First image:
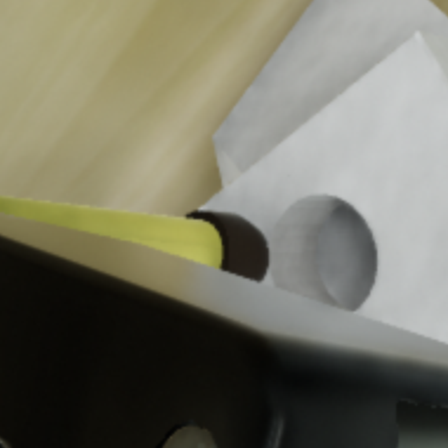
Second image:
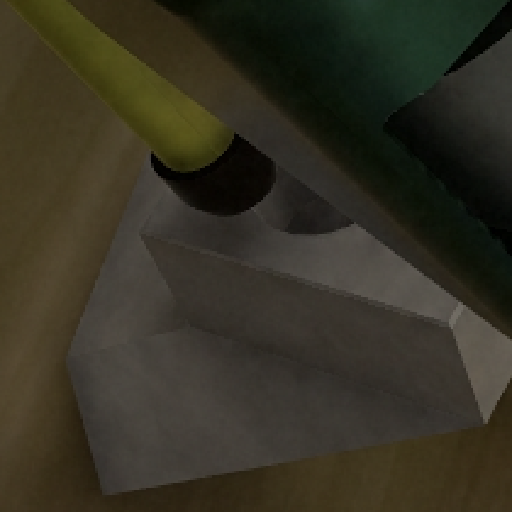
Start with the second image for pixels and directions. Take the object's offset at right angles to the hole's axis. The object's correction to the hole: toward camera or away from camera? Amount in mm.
Away from camera, 1.5 mm.

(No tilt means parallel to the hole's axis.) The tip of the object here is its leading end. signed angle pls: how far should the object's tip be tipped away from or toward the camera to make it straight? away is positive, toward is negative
+6°

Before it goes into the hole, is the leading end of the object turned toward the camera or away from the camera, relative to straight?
toward

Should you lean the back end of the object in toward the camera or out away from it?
toward

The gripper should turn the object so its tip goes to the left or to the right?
So the tip goes to the left.

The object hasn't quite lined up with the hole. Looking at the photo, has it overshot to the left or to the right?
It has overshot to the left.
